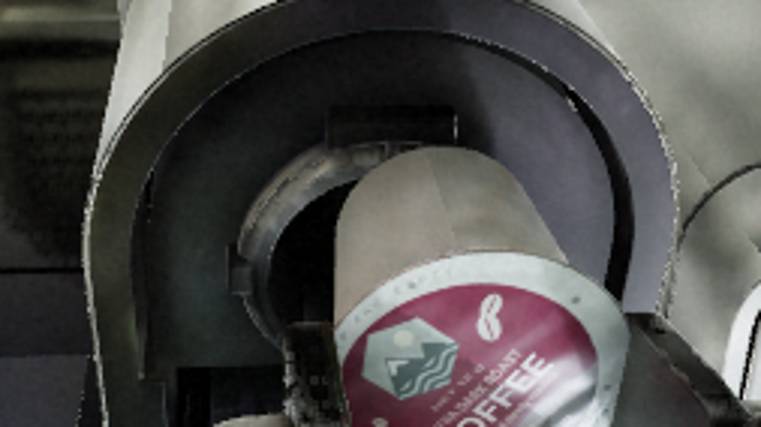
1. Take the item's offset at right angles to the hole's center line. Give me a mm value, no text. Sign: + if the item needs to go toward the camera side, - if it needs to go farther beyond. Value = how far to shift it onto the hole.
-8.7
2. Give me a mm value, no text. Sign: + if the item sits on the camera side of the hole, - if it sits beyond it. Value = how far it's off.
8.7
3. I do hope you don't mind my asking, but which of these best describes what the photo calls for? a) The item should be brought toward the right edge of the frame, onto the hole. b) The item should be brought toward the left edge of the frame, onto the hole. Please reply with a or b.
b
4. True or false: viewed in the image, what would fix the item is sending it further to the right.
False
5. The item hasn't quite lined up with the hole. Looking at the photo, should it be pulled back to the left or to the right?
It should be pulled back to the left.
